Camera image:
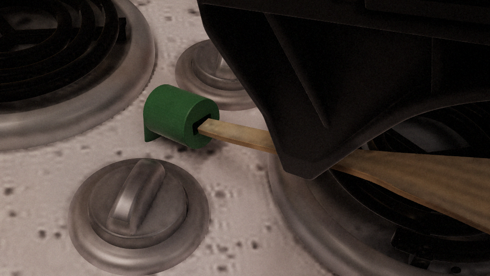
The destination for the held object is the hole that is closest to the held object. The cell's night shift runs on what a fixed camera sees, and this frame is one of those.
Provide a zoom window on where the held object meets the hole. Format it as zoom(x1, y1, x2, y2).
zoom(170, 90, 270, 190)
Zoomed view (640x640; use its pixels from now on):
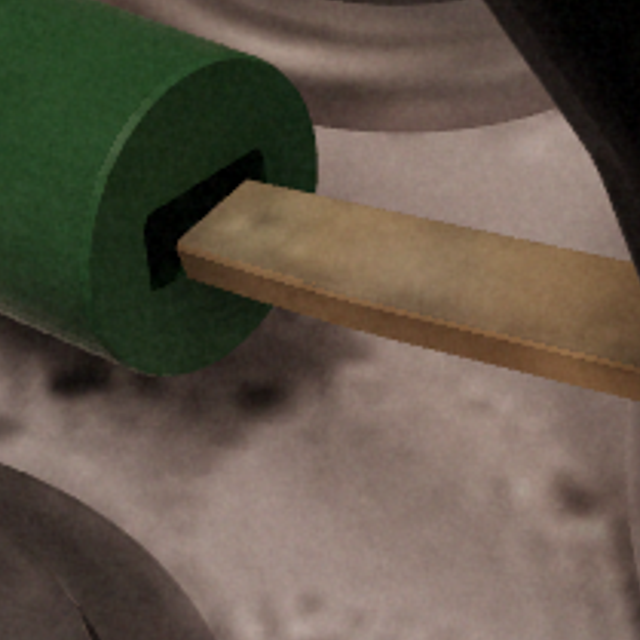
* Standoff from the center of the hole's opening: 1.4 mm
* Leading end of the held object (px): (219, 227)

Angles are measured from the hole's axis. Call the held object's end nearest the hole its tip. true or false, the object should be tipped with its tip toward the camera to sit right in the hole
true

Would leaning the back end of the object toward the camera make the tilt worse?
Yes
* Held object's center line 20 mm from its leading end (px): (450, 282)
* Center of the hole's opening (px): (207, 218)

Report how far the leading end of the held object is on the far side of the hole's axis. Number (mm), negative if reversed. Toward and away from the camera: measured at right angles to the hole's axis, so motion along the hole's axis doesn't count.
-0.3

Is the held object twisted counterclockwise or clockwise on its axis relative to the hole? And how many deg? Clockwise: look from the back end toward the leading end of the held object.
10° counterclockwise
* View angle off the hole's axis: 51°
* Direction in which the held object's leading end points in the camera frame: [-0.75, -0.18, 0.64]
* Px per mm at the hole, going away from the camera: 9.7
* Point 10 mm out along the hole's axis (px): (324, 264)

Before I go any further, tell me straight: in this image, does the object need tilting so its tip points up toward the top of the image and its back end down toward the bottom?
Yes

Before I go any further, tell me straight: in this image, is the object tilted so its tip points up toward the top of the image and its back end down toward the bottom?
No
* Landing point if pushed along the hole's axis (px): (203, 221)
